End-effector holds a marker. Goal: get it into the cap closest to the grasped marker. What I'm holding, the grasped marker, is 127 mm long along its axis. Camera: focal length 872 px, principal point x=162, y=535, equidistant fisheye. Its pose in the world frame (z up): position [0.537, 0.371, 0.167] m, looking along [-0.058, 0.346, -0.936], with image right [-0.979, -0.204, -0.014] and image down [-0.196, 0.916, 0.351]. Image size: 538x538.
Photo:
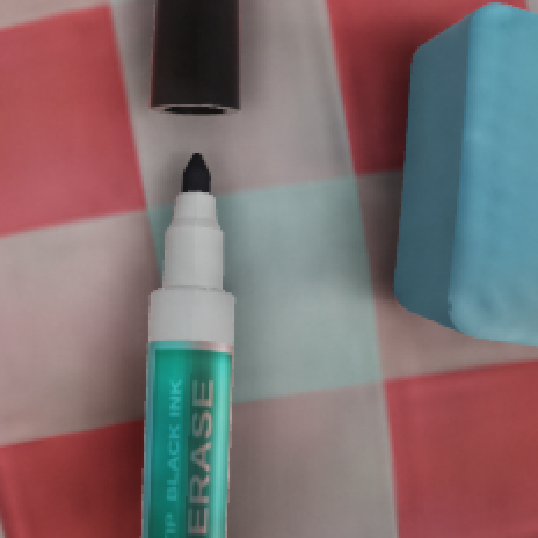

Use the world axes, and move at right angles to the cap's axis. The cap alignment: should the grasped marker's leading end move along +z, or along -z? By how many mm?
Hard to tell from this view: probably between 3.0 mm -z and 11.0 mm +z. A closer look or another angle would help.

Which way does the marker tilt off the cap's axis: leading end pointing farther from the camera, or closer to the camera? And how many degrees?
14 degrees farther

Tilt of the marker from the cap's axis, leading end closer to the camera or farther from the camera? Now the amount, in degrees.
14 degrees farther

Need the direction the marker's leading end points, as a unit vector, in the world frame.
[0.17, -0.96, -0.24]

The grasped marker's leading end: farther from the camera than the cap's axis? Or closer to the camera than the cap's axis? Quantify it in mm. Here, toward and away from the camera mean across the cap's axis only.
Can't tell exactly from this view: somewhere between 4.0 mm closer and 10.0 mm farther. I'd look again from closer, or from another side.

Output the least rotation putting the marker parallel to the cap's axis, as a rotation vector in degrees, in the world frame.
[-14, -3, 1]

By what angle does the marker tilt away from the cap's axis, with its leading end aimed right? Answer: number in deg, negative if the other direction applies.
0

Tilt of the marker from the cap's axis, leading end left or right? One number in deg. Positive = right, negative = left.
0

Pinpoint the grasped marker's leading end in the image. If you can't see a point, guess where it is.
x=197, y=153

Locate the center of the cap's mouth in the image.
x=195, y=110

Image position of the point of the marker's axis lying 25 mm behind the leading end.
x=192, y=286

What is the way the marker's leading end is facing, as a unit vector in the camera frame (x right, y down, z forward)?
[0.04, -0.99, -0.11]

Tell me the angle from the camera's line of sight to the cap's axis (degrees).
83

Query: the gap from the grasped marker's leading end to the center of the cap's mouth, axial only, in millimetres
7.8

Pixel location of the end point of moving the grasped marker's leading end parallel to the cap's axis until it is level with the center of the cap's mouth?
x=198, y=112
